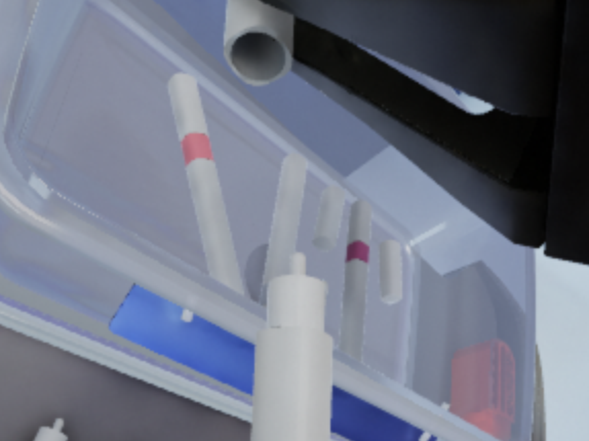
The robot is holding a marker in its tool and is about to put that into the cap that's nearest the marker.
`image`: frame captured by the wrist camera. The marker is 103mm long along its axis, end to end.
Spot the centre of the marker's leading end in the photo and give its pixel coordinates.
[298, 252]
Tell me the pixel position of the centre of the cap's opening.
[258, 57]
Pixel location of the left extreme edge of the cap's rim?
[230, 54]
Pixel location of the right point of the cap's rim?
[285, 59]
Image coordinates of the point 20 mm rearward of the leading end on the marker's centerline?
[293, 360]
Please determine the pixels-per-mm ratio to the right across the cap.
5.0
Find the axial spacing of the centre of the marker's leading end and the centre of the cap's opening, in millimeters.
44
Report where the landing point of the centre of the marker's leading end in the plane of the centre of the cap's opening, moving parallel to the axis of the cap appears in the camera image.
[304, 57]
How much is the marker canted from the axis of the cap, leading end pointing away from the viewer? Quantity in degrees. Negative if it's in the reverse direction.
-7
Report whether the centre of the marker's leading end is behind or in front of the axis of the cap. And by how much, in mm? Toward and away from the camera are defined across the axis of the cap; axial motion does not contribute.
1 mm in front
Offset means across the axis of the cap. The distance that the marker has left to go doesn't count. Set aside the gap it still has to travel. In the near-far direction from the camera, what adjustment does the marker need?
Move it farther from the camera.
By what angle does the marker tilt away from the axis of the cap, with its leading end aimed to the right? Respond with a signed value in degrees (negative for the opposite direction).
0
